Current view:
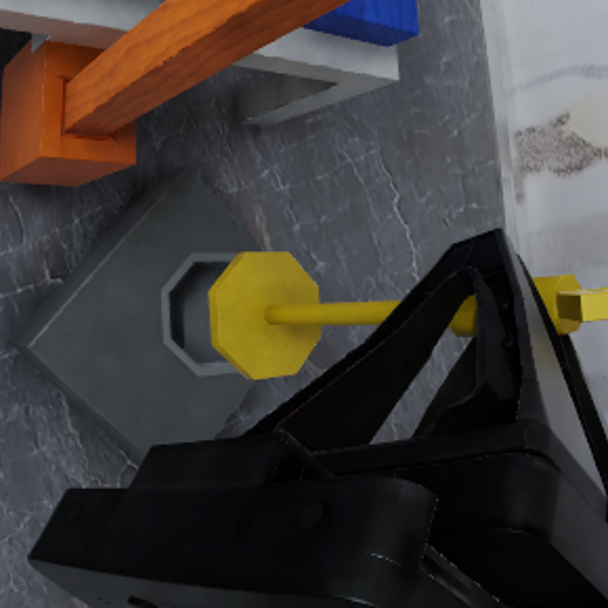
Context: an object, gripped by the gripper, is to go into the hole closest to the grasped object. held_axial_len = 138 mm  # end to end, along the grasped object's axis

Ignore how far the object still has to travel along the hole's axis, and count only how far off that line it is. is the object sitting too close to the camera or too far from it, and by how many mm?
too close to the camera, 13.6 mm
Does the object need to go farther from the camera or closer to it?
Farther from the camera, by 13.6 mm.
